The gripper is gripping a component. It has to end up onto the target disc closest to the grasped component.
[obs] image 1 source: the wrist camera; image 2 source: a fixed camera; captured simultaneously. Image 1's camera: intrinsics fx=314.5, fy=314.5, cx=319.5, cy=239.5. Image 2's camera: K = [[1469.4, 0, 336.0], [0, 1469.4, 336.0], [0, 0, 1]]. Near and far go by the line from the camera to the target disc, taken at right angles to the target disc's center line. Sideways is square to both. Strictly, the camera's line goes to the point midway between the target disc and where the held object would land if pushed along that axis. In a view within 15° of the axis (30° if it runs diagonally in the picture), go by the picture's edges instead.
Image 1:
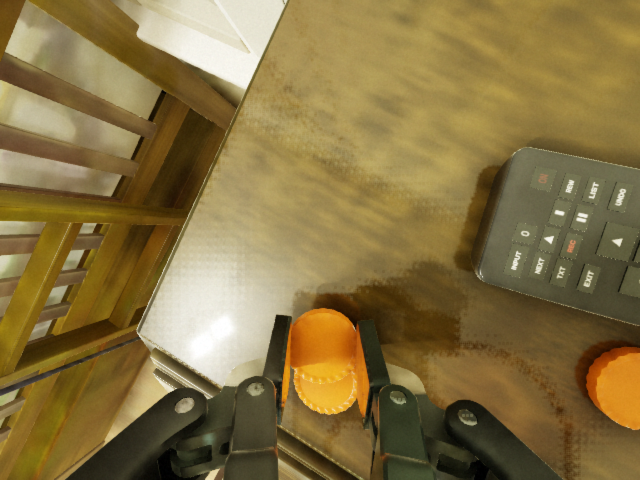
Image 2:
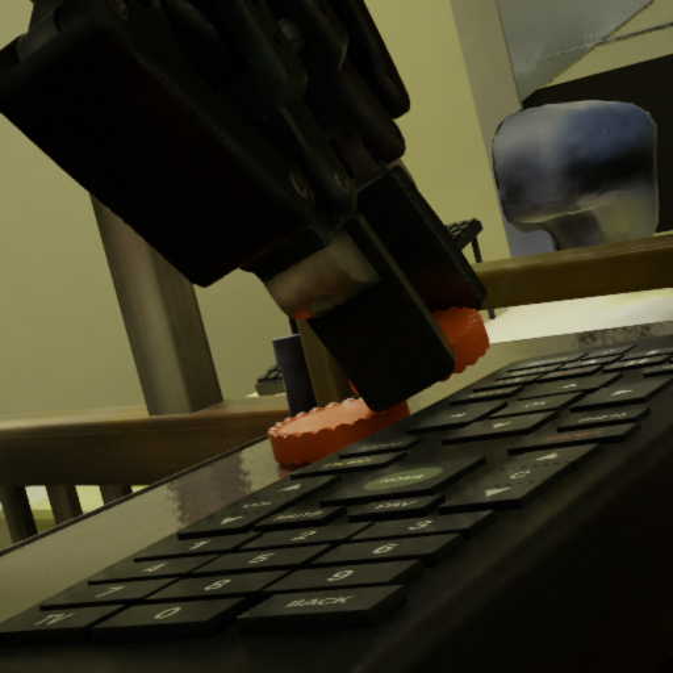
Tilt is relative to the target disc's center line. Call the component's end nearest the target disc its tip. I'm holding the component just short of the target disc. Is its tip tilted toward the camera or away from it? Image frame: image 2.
Away from the camera.
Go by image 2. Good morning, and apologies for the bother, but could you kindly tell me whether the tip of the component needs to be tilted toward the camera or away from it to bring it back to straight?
Toward
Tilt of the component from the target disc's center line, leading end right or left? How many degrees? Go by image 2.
right, 5°
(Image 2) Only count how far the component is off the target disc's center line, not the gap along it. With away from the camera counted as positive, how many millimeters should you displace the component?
5.6 mm
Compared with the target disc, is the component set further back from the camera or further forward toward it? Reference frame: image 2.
Further forward
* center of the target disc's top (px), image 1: (325, 382)
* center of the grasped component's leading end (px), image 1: (322, 342)
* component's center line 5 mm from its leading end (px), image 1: (322, 347)
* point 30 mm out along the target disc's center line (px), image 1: (312, 420)
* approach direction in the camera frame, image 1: [0.18, -0.05, 0.98]
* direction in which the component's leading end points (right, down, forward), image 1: [0.00, -0.09, 1.00]
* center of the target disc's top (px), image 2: (336, 412)
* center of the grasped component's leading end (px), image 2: (421, 365)
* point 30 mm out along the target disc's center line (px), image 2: (302, 283)
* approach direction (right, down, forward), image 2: [0.25, 0.96, 0.11]
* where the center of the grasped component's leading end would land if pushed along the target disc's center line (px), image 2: (428, 393)
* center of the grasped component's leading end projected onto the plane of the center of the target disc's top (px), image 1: (325, 337)
